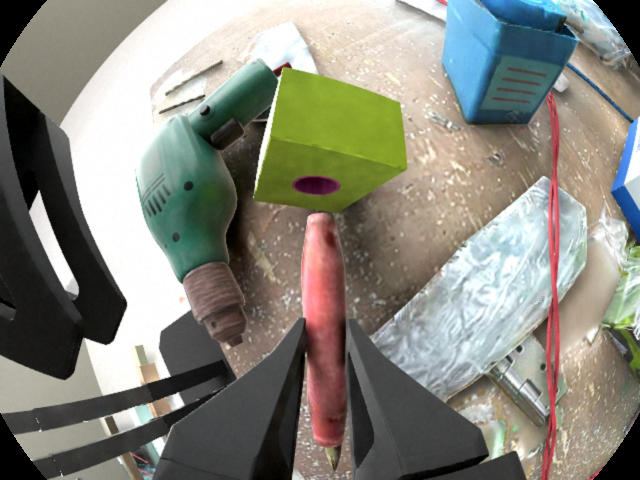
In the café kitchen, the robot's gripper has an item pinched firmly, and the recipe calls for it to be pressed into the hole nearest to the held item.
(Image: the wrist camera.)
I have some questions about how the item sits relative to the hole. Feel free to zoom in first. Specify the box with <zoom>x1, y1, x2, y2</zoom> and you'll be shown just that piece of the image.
<zoom>190, 120, 430, 360</zoom>
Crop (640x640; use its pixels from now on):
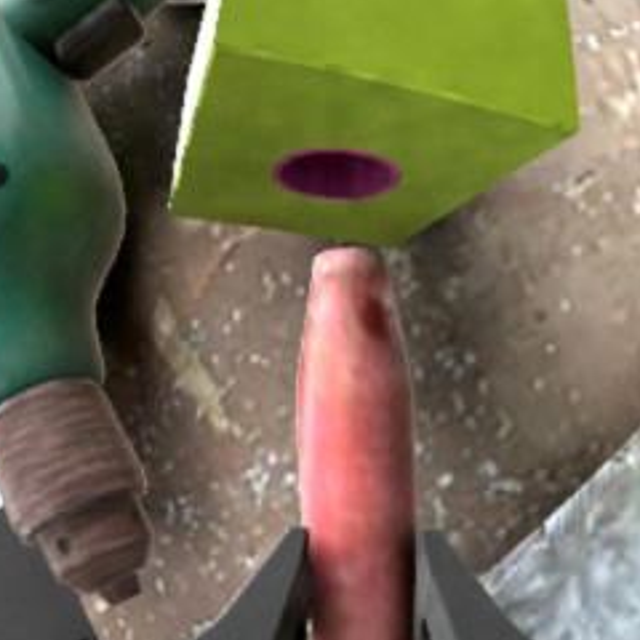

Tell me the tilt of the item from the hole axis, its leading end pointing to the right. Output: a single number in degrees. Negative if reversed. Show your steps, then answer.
Leading end at x=348, y=258
50 mm back along its center line: x=356, y=545
If it were straight, that would be at x=332, y=544
The difference has a component of 23.7 px to the right
At about 5.87 px/mm, that's 23.7 / 5.87 = 4.0 mm
Its tail end leans asin(4.0 / 50) = 5° that way, so its leading end points to the left
=> -5

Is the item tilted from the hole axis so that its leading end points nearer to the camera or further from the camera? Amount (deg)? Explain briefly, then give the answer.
If it were straight, the item would be seen about 75° from end-on
It's seen about 74° from end-on
Its tail end leans 75 - 74 = 1° nearer to the camera, so its leading end points further from the camera
=> 1 degree further

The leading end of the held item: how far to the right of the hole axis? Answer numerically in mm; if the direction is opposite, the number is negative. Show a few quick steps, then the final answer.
Leading end at x=348, y=258, hole at x=335, y=176
Gap along the axis ≈ 15.5 mm
Pushed straight in, it lands at x=352, y=177
Its miss has a component of 17.1 px to the right
Scale that way ≈ 5.44 px/mm
Offset = 17.1 / 5.44 = 3.1 mm
=> +3.1
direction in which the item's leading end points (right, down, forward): [-0.03, -0.98, 0.18]
